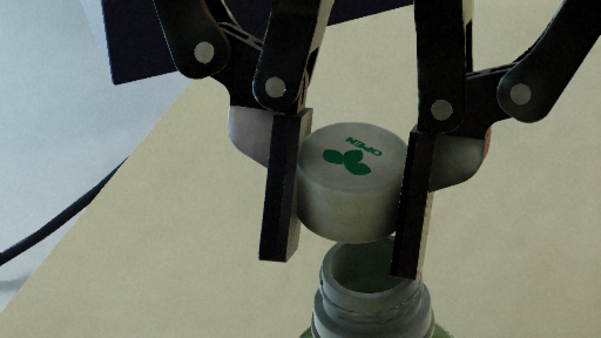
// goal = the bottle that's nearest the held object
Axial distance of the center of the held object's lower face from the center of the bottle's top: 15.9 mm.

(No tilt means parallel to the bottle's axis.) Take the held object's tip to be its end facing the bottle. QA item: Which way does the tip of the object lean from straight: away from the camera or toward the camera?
The tip leans 2° toward the camera.
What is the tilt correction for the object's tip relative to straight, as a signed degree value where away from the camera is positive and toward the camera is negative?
+2°
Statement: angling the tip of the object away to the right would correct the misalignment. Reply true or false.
true
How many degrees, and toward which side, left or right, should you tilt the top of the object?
4 degrees, left
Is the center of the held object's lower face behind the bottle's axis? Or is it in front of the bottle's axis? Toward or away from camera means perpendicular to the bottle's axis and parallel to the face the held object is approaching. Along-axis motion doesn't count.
Behind
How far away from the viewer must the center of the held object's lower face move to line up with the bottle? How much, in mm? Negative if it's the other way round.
-4.7
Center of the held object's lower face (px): (352, 207)
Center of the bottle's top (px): (370, 264)
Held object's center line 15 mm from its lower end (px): (353, 162)
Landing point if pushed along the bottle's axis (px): (354, 253)
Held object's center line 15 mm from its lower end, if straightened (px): (349, 163)
